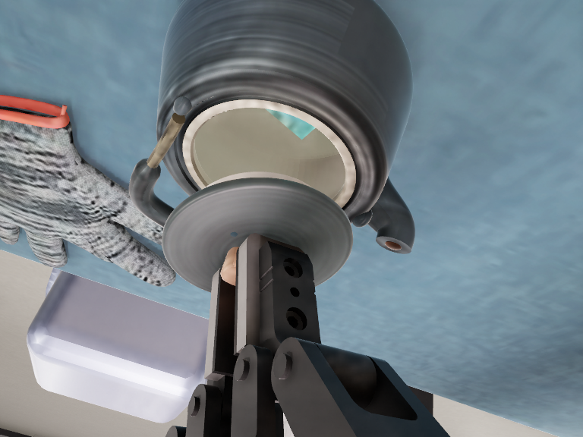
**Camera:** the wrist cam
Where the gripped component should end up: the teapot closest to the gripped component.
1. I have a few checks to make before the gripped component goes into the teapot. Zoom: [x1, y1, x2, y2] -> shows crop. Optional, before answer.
[60, 0, 380, 320]
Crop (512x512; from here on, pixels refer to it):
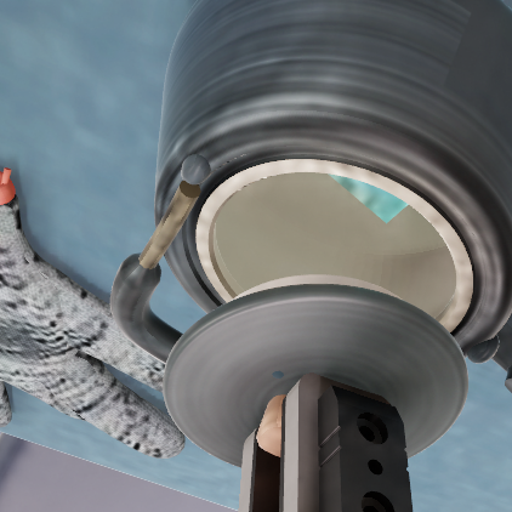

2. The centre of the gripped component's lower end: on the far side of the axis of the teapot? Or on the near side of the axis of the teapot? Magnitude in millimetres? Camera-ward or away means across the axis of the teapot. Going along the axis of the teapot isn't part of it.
Far side, 11.4 mm

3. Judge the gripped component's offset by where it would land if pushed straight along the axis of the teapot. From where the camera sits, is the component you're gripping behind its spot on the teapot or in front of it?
Behind

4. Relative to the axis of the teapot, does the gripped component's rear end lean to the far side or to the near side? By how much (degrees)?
Near side, 6.3°

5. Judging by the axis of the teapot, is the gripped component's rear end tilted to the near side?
Yes

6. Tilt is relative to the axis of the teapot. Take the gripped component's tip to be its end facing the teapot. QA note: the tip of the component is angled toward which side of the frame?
Left

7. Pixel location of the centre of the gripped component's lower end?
(317, 354)

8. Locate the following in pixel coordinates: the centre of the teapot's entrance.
(332, 274)

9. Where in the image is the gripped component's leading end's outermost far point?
(300, 419)

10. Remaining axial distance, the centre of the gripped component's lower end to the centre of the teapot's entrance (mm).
12.8 mm

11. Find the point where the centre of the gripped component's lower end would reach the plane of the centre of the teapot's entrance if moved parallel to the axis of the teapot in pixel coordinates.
(330, 309)

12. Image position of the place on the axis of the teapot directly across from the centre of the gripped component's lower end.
(318, 320)
